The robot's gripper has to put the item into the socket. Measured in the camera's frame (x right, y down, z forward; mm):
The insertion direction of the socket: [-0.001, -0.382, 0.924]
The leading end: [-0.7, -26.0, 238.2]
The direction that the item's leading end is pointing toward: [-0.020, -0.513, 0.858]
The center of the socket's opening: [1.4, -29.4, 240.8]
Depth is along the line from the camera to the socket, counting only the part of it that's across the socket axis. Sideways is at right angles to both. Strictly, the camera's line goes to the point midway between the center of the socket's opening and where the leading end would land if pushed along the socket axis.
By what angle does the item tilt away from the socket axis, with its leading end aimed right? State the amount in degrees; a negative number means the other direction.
-1

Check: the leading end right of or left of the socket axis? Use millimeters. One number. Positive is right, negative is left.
-2.2

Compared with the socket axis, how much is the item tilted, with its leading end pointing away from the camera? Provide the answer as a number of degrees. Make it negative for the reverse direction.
-8

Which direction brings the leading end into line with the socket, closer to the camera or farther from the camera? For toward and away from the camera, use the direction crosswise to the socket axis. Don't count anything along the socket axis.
closer
